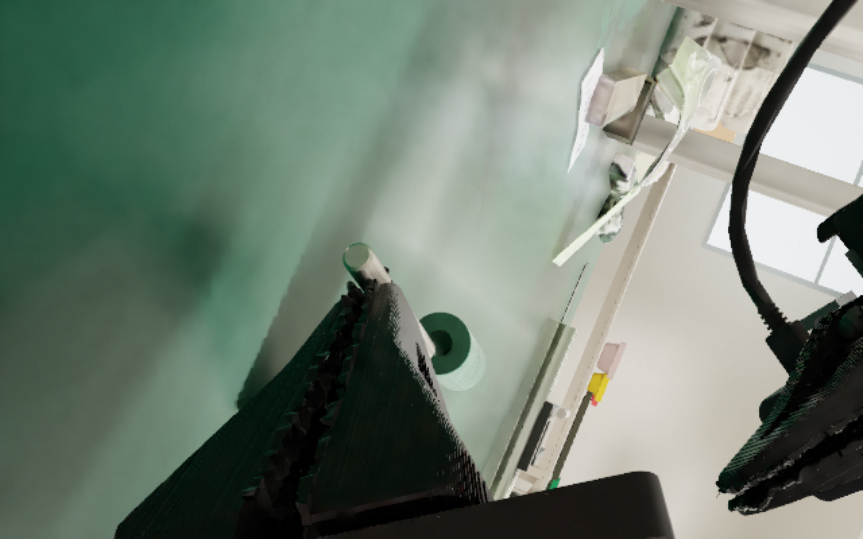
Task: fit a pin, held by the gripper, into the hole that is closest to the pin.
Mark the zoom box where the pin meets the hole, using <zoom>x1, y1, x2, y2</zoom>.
<zoom>380, 280, 520, 420</zoom>
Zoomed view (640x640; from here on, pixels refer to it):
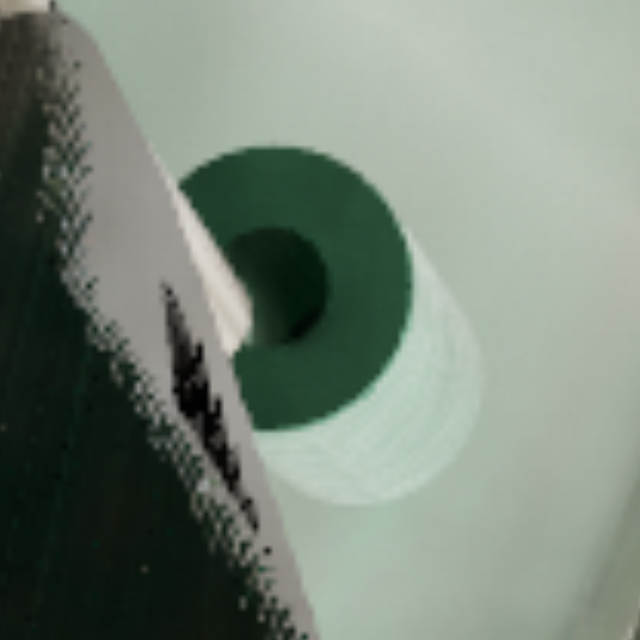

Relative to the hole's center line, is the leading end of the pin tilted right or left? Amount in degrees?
Unclear from this view: somewhere between 15° left and 46° right. A closer look or another angle would help.

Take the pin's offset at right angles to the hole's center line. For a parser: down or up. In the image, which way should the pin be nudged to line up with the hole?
up

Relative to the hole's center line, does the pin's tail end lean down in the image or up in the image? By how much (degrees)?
Hard to tell from this view: probably between 54° up and 7° down. I'd look again from closer, or from another side.
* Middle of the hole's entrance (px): (269, 287)
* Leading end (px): (197, 320)
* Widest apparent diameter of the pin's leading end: 114 px
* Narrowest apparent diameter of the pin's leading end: 102 px
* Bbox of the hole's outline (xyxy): [209, 226, 329, 348]
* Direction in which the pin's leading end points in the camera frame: [0.22, 0.41, 0.88]
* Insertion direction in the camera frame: [0.16, 0.24, 0.96]
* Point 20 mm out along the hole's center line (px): (211, 227)
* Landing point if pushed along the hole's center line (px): (219, 340)
